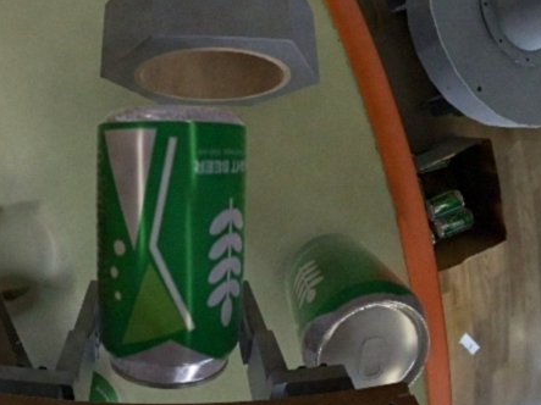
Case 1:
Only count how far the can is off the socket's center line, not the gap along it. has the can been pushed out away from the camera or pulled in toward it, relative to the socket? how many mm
pulled in toward the camera, 11.5 mm
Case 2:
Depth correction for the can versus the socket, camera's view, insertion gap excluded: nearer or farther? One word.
farther
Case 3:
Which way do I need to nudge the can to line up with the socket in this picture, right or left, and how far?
Right, 17.7 mm
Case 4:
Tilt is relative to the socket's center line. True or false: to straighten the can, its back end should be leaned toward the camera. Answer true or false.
true
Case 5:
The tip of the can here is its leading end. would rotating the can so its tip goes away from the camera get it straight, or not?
yes
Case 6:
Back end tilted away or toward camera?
away
